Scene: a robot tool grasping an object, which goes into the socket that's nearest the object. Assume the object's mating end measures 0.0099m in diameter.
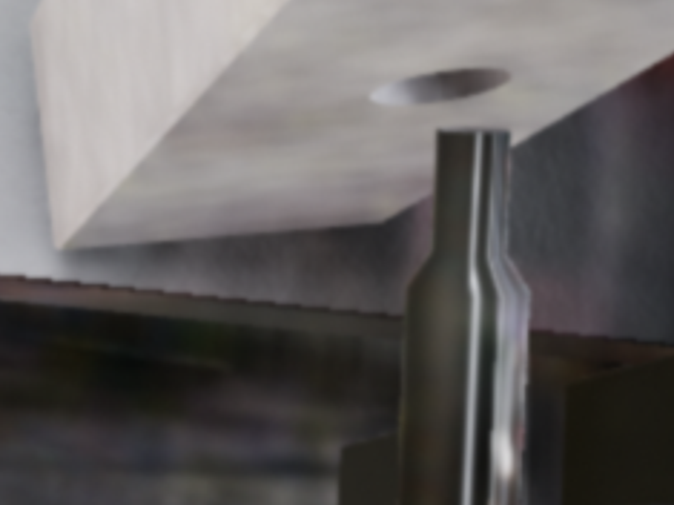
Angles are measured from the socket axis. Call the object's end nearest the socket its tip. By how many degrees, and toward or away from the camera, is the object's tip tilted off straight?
15 degrees, toward the camera.
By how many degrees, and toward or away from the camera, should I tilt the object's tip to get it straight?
15 degrees, away from the camera.
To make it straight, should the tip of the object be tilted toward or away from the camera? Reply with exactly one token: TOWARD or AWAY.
AWAY
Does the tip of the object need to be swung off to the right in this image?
No.
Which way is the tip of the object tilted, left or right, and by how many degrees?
Right, 11 degrees
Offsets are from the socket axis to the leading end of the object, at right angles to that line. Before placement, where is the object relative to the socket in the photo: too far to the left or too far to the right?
It's too far to the right.
